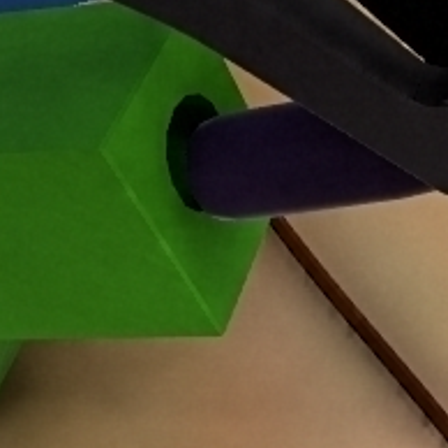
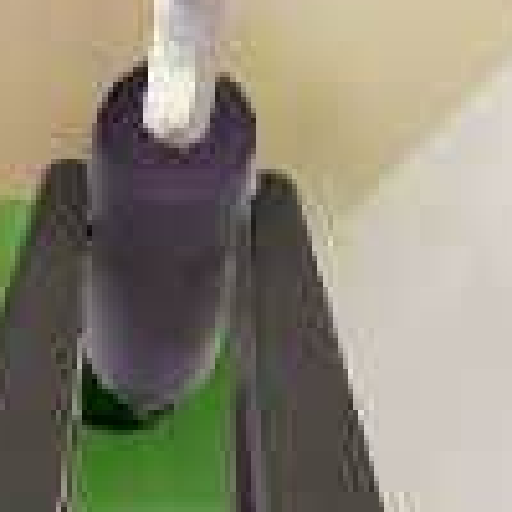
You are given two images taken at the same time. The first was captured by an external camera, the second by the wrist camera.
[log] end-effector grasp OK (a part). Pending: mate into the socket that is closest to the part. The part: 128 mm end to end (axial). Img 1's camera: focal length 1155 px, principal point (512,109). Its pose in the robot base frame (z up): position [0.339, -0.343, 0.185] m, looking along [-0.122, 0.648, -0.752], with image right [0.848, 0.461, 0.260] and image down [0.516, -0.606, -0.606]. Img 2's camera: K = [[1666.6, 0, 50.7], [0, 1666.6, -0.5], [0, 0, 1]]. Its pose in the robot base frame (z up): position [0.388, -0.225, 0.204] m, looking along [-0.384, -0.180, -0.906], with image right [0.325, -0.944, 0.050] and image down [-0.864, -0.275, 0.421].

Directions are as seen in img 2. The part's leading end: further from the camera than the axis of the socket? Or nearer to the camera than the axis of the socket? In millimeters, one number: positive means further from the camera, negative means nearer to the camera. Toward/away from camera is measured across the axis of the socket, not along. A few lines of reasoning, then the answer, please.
Img 2: leading end at (149,355), socket at (118,364)
Img 1: leading end at (207,170), socket at (199,152)
Let g be the gap along the axis, d the offset away from img 2's camera, and s the offset to the right in img 2
s ≈ 3.0 mm
In img 2 it looks 1.2 mm out along the axis: 0.4 g + 0.92 d - 0.02 s = 1.2
In img 1 it looks 0.8 mm out along the axis: 0.86 g + 0.32 d - 0.4 s = 0.8
Solving: g = 2.2 mm, d = 0.4 mm
Answer: 0.4
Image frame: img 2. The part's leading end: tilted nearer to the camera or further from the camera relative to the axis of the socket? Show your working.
If it were straight, the part would be seen about 24° from end-on
It's seen about 19° from end-on
Its tail end leans 24 - 19 = 5° nearer to the camera, so its leading end points further from the camera
Answer: further
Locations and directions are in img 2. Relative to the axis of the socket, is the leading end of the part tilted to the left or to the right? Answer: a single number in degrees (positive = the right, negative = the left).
0
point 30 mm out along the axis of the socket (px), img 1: (430,138)
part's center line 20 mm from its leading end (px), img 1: (356,149)
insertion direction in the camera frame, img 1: [-0.96, 0.07, 0.27]
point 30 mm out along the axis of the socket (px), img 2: (129,226)
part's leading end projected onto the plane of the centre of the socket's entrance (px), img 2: (148,364)
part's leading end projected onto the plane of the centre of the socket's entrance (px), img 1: (190,171)
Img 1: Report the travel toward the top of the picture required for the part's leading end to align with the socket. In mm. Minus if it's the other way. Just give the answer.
2.2
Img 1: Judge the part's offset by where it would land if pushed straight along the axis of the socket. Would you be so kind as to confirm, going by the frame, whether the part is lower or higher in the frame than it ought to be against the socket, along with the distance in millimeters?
Lower, 2.2 mm
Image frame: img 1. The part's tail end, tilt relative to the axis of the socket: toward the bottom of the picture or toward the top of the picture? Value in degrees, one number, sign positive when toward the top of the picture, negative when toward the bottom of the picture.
4
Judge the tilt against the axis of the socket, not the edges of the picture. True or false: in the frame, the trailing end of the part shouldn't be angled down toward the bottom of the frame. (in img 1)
False
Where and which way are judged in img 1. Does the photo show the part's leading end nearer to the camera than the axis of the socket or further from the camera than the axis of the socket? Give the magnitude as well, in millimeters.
nearer, 2.1 mm
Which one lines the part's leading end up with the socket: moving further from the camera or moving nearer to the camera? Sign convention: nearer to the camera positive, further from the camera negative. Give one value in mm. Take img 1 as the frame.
-2.1
